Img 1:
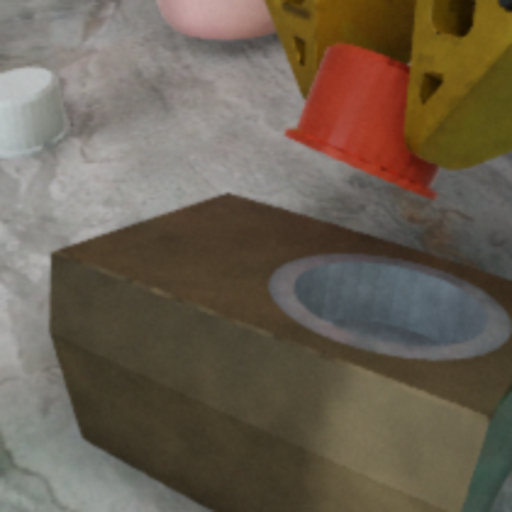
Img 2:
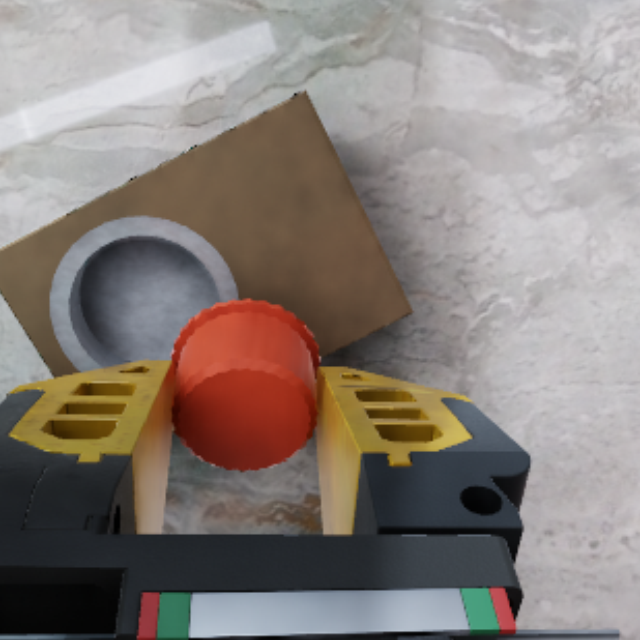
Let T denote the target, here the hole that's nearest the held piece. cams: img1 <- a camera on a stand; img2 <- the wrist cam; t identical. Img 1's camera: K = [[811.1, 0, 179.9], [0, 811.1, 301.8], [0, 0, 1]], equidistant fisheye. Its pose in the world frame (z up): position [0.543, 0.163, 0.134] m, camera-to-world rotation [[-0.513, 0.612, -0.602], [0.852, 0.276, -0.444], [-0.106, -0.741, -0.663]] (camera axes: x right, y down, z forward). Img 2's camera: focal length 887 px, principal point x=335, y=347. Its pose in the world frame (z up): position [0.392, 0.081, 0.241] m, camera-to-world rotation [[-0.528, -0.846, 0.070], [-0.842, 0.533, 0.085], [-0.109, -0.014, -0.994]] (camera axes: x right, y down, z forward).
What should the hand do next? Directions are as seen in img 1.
Tilt the held piece's tail end 14 degrees left and 12 degrees toward the camera, pivoting on its leading end. Move the held piece 10.0 mm right and 23.0 mm toward the camera. Then guide it straight in.
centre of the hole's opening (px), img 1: x=391, y=299
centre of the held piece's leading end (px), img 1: x=360, y=167
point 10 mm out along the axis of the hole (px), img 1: x=401, y=247
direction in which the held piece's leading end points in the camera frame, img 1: [-0.36, 0.90, 0.26]
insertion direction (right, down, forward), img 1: [-0.08, 0.91, 0.41]
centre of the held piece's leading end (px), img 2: x=246, y=361
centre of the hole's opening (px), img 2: x=145, y=310
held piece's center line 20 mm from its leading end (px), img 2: x=245, y=418
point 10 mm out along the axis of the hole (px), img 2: x=140, y=320
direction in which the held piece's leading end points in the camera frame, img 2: [-0.07, -0.57, 0.82]
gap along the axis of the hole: 17.3 mm
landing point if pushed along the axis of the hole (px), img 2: x=247, y=340
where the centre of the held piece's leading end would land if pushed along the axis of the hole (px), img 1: x=347, y=248
